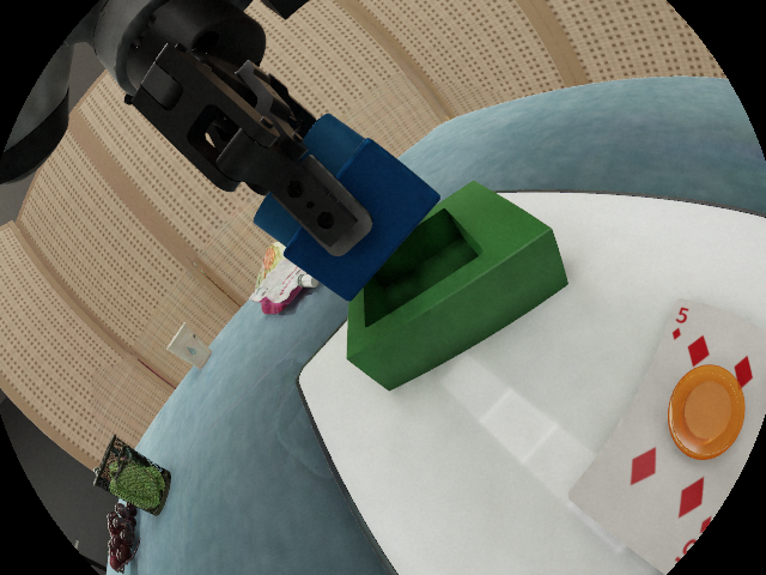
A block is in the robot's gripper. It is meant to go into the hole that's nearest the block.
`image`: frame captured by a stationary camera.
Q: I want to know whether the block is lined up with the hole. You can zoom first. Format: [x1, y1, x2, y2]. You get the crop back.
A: [300, 120, 540, 360]
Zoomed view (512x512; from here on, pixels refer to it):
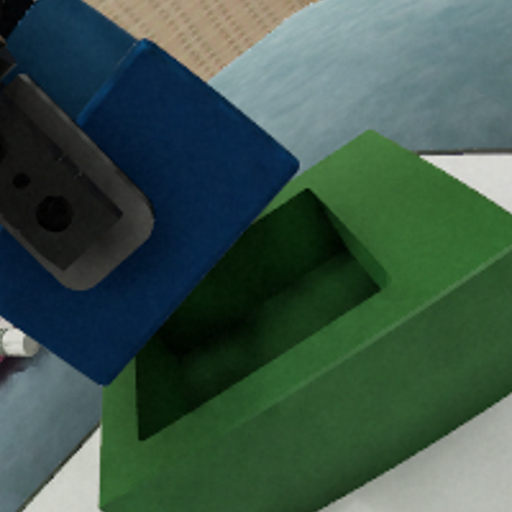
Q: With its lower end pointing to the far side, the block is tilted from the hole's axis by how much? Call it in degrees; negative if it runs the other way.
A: -10.2
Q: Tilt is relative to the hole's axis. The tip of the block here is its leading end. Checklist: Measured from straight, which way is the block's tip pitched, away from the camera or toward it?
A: The tip is pitched 10.2° toward the camera.
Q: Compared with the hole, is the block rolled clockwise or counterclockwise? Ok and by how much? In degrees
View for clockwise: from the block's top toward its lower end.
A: 0.3° counterclockwise
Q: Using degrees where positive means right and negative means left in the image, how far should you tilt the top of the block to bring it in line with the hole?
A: 13.1°
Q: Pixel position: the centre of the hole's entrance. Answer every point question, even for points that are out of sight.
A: (236, 295)
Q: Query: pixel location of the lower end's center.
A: (196, 243)
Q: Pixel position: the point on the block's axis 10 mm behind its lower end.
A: (164, 218)
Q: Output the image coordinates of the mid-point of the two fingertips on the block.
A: (131, 211)
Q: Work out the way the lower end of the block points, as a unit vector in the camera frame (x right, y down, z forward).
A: [0.78, 0.57, 0.27]
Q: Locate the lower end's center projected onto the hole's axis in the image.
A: (195, 244)
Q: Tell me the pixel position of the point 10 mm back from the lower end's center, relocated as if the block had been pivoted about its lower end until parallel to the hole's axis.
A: (171, 213)
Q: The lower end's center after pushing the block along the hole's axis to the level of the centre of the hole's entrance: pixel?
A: (237, 295)
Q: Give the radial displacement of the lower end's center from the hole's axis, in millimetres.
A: 0.3
